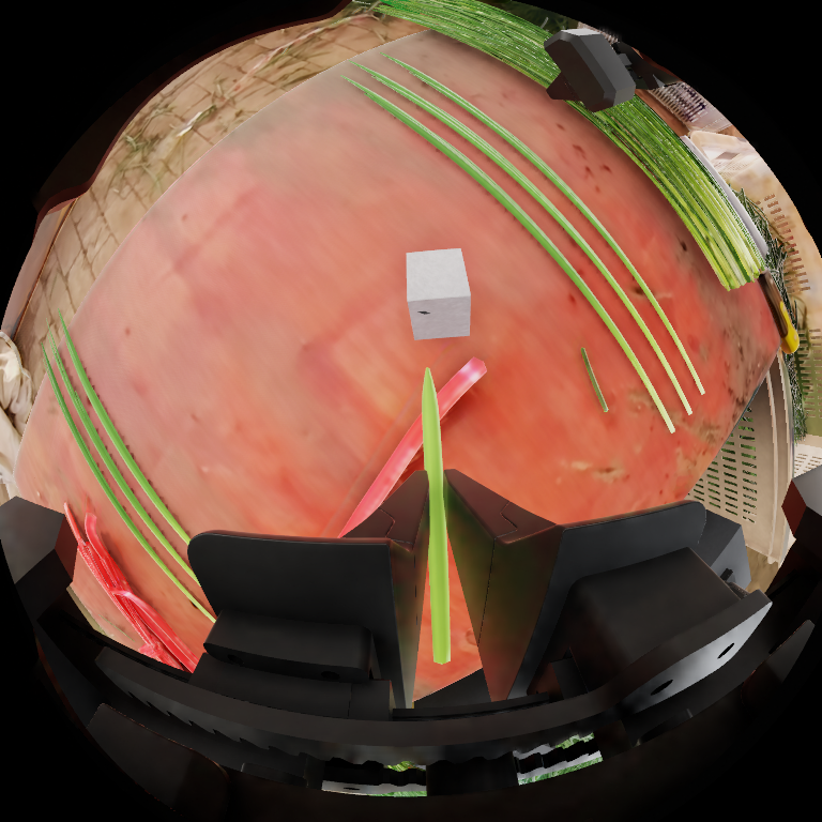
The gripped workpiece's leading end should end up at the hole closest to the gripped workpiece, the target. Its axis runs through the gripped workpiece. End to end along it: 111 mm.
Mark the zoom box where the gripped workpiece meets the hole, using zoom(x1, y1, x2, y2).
zoom(290, 280, 480, 470)
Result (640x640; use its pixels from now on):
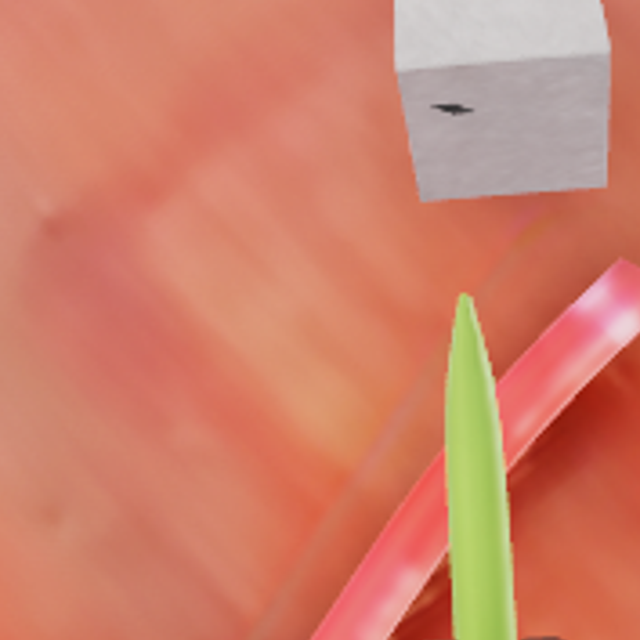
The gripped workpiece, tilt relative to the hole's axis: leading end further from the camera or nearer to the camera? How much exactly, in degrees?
further, 0.4°
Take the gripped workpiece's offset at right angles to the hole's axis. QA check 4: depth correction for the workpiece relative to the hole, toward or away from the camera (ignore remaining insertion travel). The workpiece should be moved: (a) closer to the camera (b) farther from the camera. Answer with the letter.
b
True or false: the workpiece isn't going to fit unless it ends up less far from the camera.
False
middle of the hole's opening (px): (454, 109)
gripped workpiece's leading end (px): (464, 293)
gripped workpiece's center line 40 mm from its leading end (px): (483, 607)
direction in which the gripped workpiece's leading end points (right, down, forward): [-0.03, -0.89, 0.46]
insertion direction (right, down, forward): [-0.02, -0.89, 0.45]
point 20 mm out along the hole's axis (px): (461, 219)
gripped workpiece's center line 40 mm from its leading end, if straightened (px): (480, 608)
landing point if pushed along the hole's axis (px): (453, 98)
